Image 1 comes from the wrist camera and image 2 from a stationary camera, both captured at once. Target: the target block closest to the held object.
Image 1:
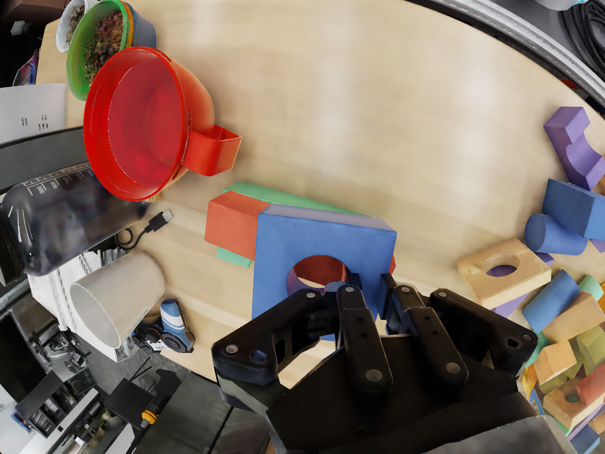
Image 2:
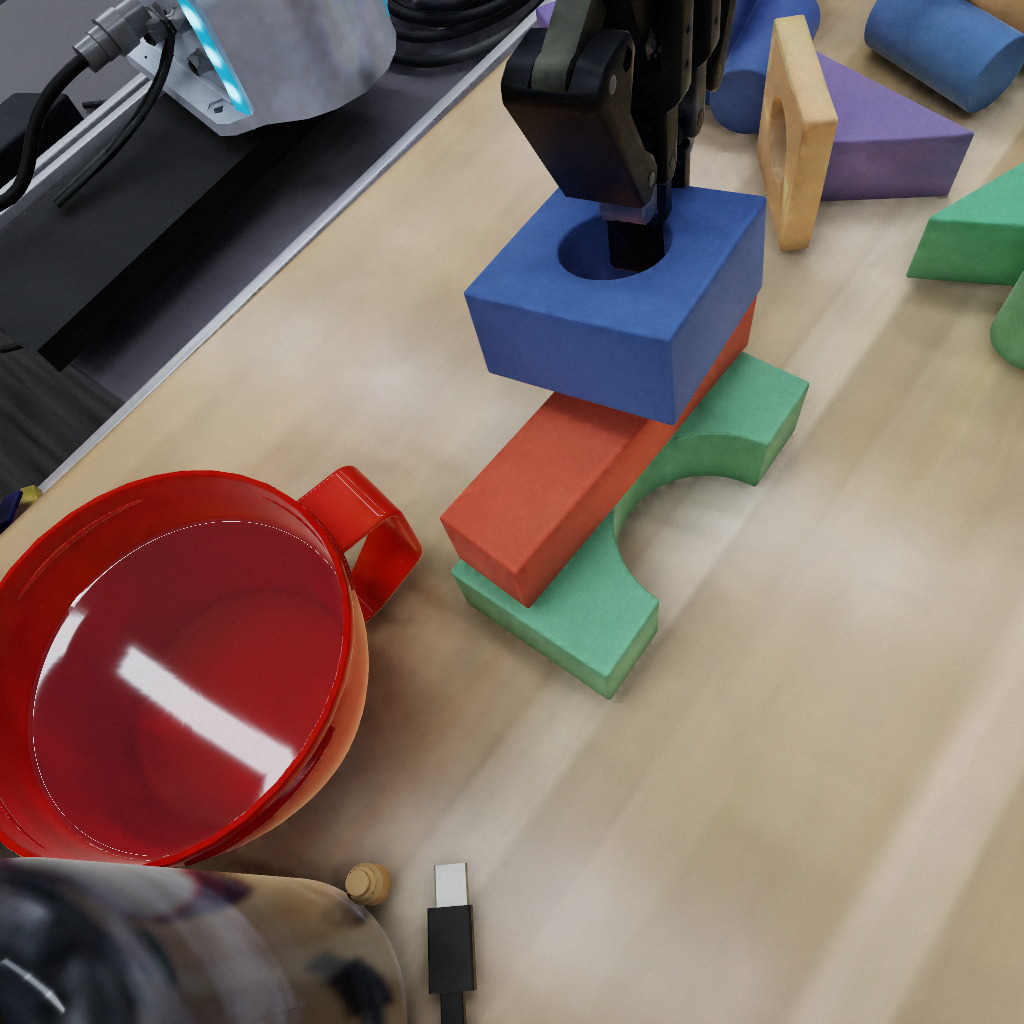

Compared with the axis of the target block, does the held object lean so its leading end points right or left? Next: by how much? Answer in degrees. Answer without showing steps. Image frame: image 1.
5° left
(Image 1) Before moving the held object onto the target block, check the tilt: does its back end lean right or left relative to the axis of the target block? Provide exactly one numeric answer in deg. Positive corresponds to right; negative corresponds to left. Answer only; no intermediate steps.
5
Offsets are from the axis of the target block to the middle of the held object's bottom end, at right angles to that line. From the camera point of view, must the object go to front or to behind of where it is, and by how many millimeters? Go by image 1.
To behind, 8.3 mm
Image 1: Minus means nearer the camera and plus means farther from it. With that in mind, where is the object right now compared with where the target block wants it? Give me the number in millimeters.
-8.3 mm
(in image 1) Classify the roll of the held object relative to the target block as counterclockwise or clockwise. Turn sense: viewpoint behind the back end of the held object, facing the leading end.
Counterclockwise
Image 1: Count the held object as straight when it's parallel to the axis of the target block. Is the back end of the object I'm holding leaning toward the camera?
Yes.
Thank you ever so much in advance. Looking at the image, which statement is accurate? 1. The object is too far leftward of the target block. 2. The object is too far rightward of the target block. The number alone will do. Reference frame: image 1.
2
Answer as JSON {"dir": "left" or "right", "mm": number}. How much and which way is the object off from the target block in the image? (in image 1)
{"dir": "right", "mm": 20.1}
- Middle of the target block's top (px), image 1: (292, 254)
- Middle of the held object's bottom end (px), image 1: (319, 263)
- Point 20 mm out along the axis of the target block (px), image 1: (285, 267)
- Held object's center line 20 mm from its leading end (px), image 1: (319, 275)
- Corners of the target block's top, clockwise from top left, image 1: (207, 201), (397, 265), (377, 304), (203, 242)
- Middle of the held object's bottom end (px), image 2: (624, 330)
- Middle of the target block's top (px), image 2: (607, 395)
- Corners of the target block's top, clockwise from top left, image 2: (681, 245), (762, 284), (518, 574), (437, 516)
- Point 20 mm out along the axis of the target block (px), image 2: (605, 362)
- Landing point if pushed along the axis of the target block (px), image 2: (625, 349)
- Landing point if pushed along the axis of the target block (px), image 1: (322, 255)
